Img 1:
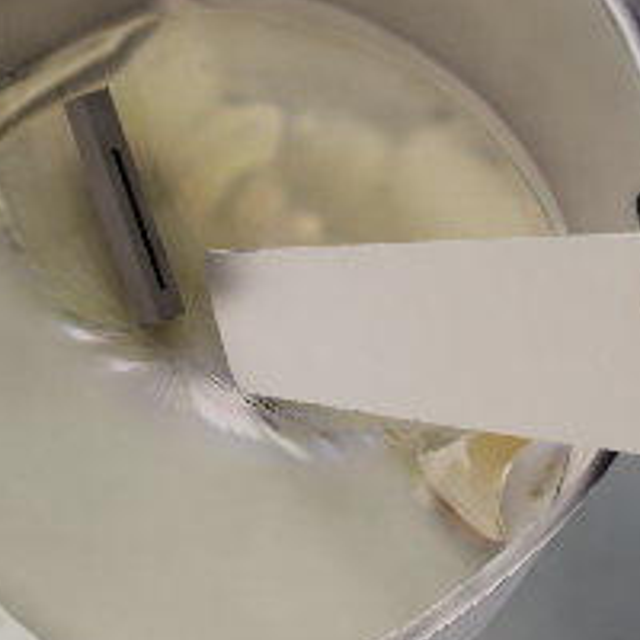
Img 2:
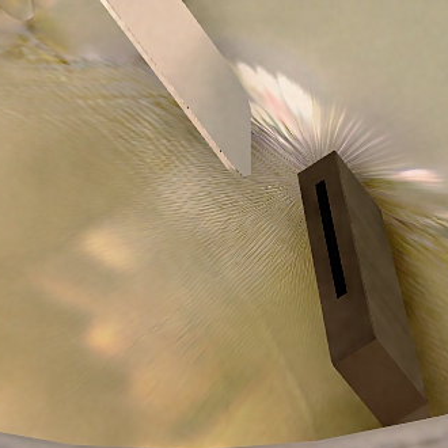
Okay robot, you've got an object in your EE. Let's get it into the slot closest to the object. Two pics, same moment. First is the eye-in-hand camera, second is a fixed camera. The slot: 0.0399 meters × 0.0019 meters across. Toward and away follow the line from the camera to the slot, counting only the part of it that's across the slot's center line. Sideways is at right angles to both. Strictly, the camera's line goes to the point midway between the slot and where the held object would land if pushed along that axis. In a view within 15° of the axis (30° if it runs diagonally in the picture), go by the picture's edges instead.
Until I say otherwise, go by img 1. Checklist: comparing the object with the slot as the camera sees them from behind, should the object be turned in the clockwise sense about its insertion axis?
No
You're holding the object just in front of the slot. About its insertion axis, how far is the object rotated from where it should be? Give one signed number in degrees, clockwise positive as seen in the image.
+3°
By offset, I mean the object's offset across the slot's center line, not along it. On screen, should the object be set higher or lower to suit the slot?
higher
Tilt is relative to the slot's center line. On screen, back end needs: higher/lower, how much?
Higher, 3°
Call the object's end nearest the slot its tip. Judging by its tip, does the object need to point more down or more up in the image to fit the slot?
down
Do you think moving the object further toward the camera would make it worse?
No
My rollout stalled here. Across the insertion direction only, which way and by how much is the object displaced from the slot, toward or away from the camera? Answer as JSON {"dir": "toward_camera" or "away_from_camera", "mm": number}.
{"dir": "away_from_camera", "mm": 16.1}
